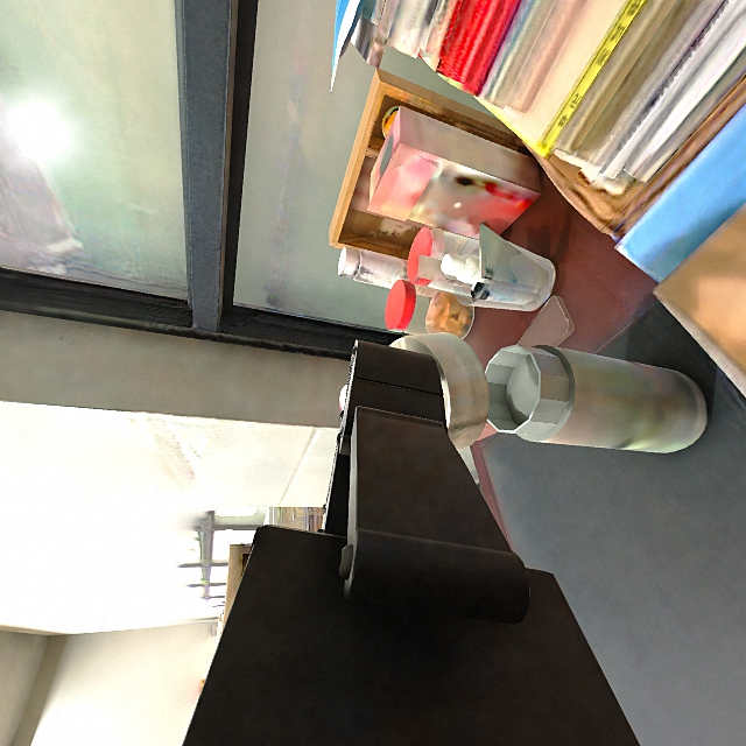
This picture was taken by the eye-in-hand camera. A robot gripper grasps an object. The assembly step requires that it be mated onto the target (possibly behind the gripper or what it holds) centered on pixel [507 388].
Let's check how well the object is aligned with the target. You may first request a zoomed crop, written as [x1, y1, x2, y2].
[380, 300, 680, 600]
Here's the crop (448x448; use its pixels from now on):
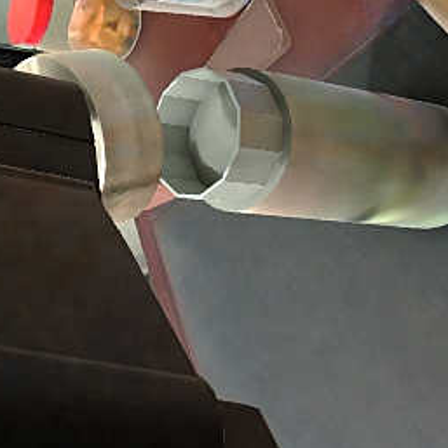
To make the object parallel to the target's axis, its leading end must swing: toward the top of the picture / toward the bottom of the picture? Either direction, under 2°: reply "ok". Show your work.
Leading end at x=94, y=137
10 mm back along its center line: x=71, y=140
If it were straight, that would be at x=68, y=133
The difference has a component of 6.4 px toward the bottom of the picture
At about 2.93 px/mm, that's 6.4 / 2.93 = 2.2 mm
Its back end leans asin(2.2 / 10) = 13° that way, so its leading end points toward the top of the picture
Final answer: down
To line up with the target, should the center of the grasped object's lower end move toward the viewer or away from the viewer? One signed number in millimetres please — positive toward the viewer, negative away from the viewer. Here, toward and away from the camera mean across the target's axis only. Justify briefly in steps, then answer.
Leading end at x=94, y=137, target at x=190, y=132
Gap along the axis ≈ 54.9 mm
Pushed straight on, it lands at x=220, y=153
Its miss has a component of 32.5 px toward the viewer
Scale that way ≈ 1.76 px/mm
Offset = 32.5 / 1.76 = 18.5 mm
Final answer: -18.5
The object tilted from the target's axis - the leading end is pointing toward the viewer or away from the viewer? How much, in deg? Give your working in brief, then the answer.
Leading end at x=94, y=137
10 mm back along its center line: x=71, y=140
If it were straight, that would be at x=68, y=133
The difference has a component of 3.1 px toward the viewer
At about 1.37 px/mm, that's 3.1 / 1.37 = 2.3 mm
Its back end leans asin(2.3 / 10) = 13° that way, so its leading end points away from the viewer
Final answer: away, 13°
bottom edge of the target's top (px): x=181, y=198
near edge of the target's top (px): x=240, y=138
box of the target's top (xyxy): [150, 67, 240, 198]
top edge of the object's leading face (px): x=91, y=48
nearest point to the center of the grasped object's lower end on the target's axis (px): x=72, y=116
